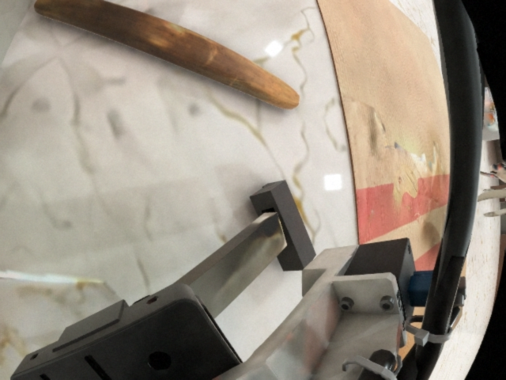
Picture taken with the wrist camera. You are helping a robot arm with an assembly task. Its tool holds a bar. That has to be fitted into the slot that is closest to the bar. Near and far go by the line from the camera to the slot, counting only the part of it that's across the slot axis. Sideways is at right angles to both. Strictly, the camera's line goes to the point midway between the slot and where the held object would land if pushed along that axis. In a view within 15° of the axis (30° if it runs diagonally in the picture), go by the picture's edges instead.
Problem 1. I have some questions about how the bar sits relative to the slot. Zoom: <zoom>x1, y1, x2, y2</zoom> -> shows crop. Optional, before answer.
<zoom>170, 140, 320, 290</zoom>
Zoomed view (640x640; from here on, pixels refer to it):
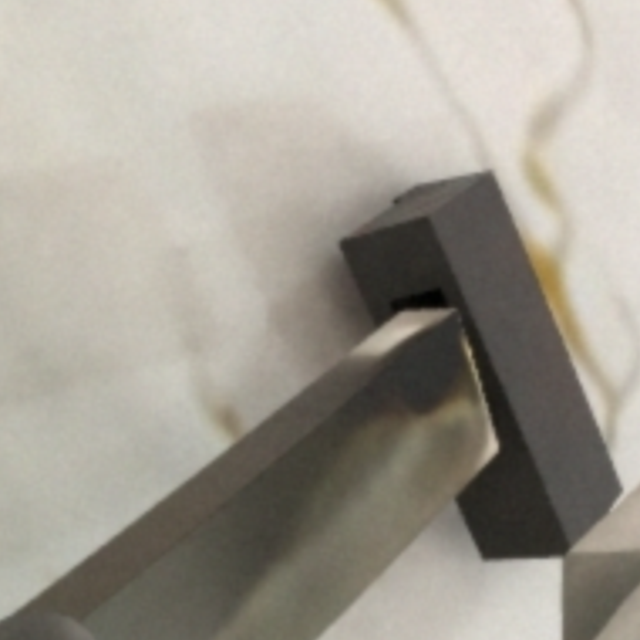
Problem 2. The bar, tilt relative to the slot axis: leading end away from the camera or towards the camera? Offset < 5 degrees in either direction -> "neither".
neither
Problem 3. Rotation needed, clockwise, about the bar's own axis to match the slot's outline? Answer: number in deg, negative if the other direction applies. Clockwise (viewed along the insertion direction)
-9
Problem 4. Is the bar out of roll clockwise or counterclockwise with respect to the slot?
Clockwise
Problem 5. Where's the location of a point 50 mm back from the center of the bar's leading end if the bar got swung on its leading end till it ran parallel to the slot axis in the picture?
x=313, y=508
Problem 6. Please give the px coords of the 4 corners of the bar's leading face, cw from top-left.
x=402, y=309, x=458, y=307, x=500, y=449, x=445, y=446
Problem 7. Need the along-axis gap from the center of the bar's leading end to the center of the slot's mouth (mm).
14 mm
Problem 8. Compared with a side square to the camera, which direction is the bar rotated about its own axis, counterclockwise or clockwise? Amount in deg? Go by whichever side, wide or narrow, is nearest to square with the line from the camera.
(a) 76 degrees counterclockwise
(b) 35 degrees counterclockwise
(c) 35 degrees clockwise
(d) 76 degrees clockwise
c
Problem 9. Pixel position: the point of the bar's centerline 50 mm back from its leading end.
x=310, y=510
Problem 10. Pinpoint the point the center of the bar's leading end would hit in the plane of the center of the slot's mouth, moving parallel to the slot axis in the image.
x=483, y=350
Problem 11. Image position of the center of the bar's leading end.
x=451, y=380
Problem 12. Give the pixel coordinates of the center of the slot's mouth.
x=444, y=362
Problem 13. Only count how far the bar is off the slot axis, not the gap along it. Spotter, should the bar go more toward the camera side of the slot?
No
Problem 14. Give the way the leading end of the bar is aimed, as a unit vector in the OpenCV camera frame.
[0.58, -0.37, 0.72]
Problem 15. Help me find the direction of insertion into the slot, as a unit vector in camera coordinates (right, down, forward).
[0.57, -0.36, 0.74]
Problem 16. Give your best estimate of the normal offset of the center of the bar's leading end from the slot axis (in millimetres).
12 mm
